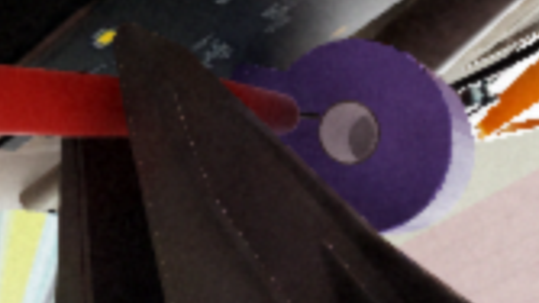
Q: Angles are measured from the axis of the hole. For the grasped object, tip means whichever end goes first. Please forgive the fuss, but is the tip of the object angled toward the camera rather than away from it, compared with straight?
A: Yes
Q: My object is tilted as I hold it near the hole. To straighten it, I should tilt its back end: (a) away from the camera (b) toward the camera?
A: b
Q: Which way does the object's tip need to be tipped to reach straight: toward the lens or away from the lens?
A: Away from the lens, by 3°.
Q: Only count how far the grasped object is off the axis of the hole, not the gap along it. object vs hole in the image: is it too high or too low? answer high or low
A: high
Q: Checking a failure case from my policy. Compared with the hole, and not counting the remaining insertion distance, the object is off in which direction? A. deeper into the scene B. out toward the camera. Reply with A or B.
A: A
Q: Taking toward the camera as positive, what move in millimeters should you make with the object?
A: 5.6 mm
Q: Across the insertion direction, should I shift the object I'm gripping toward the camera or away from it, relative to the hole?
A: I should shift it toward the camera.
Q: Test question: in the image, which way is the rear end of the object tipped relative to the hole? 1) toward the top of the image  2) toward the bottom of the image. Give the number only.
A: 2
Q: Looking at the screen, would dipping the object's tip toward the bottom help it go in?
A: Yes
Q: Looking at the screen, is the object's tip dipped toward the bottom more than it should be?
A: No
